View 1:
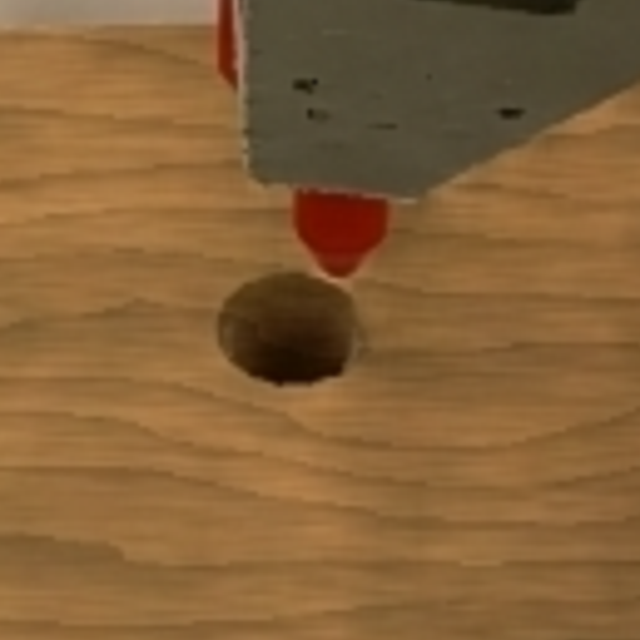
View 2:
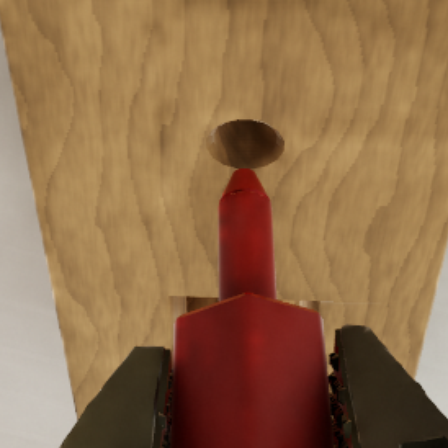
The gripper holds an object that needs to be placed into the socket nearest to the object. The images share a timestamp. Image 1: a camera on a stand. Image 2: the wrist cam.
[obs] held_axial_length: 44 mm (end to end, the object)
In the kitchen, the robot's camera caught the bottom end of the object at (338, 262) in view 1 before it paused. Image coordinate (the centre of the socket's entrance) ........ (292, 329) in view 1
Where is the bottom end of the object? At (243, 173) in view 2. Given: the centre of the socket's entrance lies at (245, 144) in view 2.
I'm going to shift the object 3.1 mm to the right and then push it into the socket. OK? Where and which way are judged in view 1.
Not yet. That move goes the wrong way. Swing the object's back end 3° away from the viewer, pivoting on its leading end. Move the object 3.1 mm to the left. Then push it straight in.
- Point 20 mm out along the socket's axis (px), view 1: (302, 141)
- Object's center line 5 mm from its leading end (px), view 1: (340, 218)
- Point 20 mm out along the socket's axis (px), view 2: (240, 273)
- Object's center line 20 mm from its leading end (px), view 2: (248, 315)
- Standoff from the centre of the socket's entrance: 7.1 mm
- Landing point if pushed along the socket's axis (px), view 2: (245, 131)
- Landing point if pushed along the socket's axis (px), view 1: (334, 328)
